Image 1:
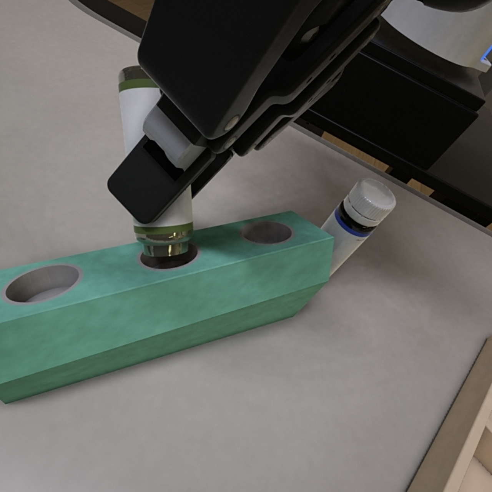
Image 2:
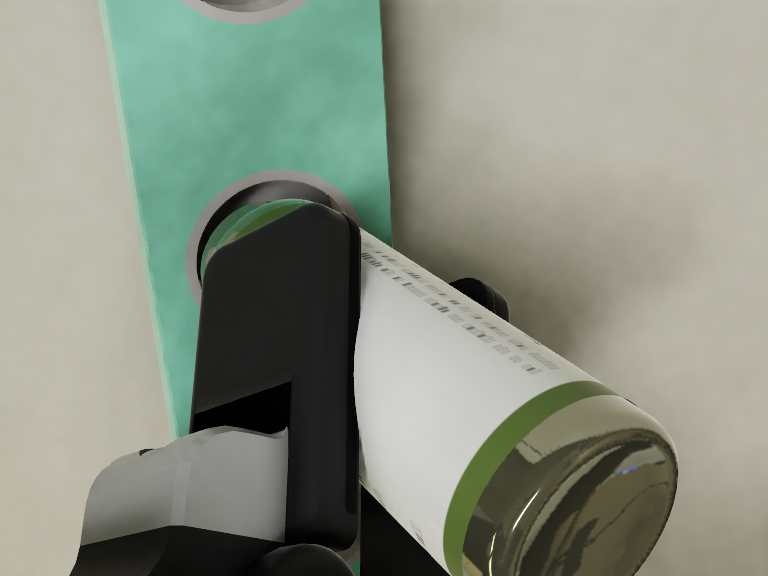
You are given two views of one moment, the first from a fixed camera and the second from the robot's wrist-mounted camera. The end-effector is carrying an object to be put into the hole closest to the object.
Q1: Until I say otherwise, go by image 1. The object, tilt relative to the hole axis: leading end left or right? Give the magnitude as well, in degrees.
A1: 3° left

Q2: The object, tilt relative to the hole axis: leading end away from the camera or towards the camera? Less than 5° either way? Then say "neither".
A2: towards

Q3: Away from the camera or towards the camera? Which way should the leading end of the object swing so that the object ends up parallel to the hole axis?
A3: away

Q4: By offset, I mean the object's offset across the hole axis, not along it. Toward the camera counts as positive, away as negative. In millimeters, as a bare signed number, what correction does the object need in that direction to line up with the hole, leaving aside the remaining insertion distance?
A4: -3.9

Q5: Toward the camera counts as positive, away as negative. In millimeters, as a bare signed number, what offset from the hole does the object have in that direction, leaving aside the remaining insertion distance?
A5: 3.9

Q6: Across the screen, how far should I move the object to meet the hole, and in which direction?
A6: 1.1 mm to the right

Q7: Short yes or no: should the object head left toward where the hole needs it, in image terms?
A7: No
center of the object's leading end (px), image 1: (166, 251)
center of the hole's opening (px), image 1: (169, 253)
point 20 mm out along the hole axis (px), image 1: (163, 211)
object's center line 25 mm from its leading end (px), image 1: (161, 191)
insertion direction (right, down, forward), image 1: [0.01, 0.88, 0.47]
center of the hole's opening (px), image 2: (278, 259)
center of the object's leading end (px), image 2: (258, 260)
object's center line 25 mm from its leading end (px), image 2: (348, 333)
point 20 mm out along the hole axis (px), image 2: (312, 308)
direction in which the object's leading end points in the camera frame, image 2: [-0.55, -0.39, 0.74]
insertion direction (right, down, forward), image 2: [-0.32, -0.36, 0.88]
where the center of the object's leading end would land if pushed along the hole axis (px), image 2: (253, 252)
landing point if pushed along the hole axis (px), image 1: (167, 258)

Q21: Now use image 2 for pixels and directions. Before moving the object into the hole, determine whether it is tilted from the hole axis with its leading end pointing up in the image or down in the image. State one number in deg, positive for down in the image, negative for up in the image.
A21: -5

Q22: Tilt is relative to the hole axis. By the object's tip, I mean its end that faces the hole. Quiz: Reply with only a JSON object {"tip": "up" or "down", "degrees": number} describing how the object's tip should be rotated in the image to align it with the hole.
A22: {"tip": "down", "degrees": 5}
